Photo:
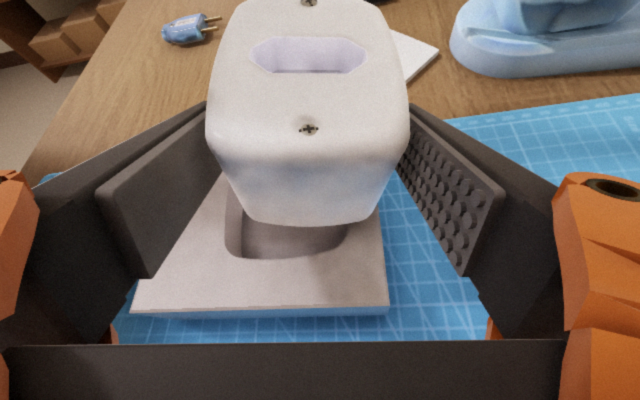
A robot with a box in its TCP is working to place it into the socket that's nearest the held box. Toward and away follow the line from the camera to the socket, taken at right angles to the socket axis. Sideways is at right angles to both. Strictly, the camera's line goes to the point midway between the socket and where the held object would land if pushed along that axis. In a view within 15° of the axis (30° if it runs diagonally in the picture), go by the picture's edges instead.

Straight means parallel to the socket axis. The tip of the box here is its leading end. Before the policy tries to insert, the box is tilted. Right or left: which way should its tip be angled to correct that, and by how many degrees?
Right, 12 degrees
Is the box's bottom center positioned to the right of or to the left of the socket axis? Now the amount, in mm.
16.0 mm right
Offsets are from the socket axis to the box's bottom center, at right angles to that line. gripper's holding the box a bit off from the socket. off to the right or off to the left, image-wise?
to the right
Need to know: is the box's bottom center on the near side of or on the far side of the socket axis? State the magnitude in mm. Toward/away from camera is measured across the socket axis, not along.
1.5 mm to the far side
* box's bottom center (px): [309, 150]
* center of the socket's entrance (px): [286, 178]
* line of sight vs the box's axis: 40°
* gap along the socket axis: 11.0 mm
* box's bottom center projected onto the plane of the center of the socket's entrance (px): [314, 163]
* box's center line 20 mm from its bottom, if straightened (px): [298, 119]
